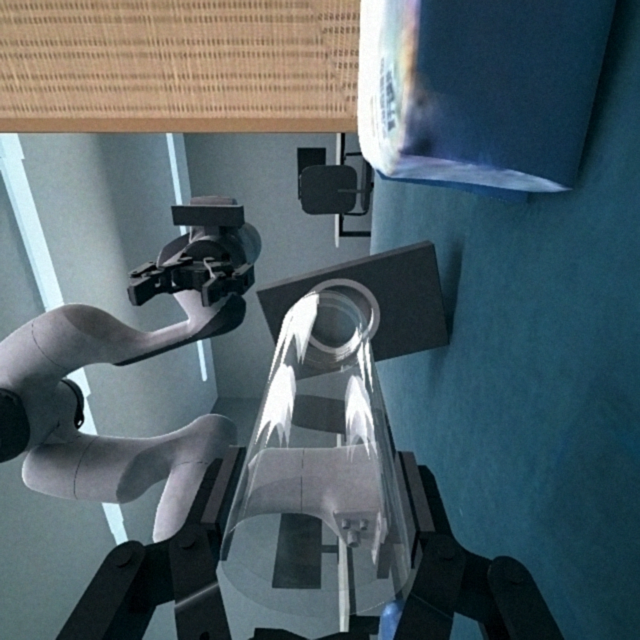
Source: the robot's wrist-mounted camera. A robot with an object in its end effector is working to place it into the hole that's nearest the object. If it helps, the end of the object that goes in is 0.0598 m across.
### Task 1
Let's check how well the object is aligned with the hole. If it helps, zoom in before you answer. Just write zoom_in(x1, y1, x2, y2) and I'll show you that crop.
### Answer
zoom_in(120, 210, 470, 560)
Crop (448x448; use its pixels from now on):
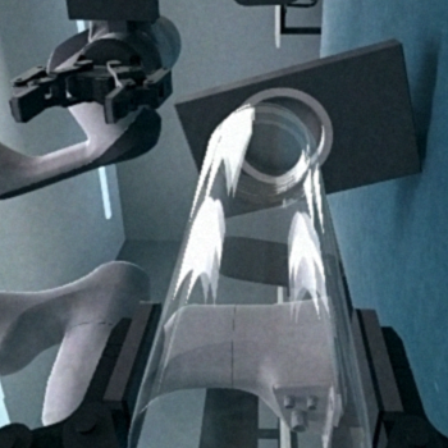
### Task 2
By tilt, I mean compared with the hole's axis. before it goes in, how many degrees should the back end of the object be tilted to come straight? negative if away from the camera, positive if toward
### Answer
+4°
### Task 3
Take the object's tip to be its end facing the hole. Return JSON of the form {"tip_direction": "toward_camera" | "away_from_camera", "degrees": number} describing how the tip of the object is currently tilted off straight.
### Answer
{"tip_direction": "toward_camera", "degrees": 4}
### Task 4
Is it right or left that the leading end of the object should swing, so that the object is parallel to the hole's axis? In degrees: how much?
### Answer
left, 1 degree
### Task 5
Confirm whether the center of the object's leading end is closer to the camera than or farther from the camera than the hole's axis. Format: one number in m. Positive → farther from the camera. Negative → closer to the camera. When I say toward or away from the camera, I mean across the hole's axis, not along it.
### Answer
-0.0052
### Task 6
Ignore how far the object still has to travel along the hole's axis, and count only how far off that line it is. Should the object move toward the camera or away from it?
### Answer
away
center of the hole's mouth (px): (280, 137)
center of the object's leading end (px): (263, 143)
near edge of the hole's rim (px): (279, 96)
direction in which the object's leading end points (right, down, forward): [0.03, -0.44, 0.90]
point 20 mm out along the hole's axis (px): (281, 149)
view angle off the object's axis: 27 degrees
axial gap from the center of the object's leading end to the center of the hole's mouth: 0.0214 m
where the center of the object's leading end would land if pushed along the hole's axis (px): (263, 131)
